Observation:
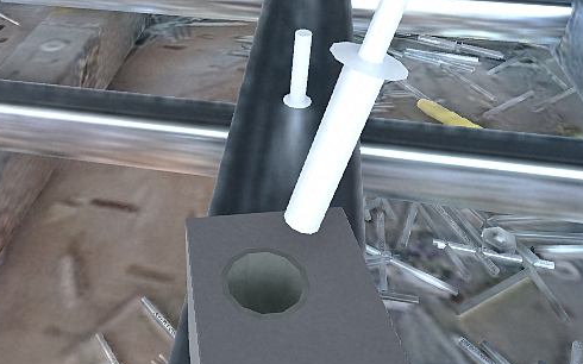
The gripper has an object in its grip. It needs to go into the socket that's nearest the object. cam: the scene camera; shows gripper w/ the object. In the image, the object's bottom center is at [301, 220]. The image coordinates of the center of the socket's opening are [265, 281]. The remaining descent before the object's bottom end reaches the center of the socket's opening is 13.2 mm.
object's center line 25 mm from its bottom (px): [371, 53]
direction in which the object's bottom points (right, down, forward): [-0.22, 0.85, 0.48]
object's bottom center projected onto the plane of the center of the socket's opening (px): [294, 287]
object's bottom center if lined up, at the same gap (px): [270, 215]

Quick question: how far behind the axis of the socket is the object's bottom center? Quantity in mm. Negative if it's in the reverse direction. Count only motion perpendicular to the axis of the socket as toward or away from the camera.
0

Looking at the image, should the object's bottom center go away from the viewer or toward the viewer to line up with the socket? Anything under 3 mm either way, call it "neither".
neither

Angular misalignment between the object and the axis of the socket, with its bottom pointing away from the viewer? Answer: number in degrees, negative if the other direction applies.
-6

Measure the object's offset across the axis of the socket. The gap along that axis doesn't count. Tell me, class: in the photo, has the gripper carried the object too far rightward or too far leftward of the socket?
It has carried it too far rightward.

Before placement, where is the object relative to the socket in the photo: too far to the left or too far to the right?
It's too far to the right.

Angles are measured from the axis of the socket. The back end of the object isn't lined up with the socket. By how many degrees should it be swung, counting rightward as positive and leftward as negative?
-13°

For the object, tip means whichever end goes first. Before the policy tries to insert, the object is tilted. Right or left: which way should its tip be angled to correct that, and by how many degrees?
Right, 13 degrees
